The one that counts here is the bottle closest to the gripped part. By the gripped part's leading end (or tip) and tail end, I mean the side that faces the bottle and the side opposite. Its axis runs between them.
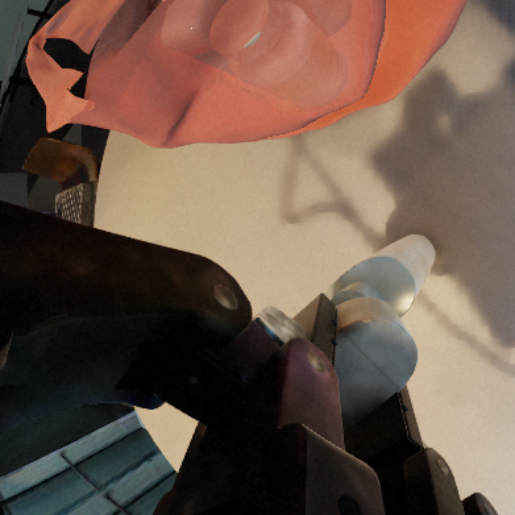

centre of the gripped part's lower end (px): (340, 354)
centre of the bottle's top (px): (351, 314)
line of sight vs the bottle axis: 27 degrees
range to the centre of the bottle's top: 11.6 cm
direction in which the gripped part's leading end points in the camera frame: [-0.03, -0.09, 1.00]
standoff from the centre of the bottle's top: 14 mm
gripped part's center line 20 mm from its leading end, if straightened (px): (313, 384)
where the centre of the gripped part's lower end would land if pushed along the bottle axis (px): (353, 338)

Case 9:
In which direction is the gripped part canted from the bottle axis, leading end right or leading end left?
left

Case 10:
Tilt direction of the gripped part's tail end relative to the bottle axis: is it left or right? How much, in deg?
right, 23 degrees

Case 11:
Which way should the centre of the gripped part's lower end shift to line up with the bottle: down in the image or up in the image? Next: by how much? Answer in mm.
up, 9 mm
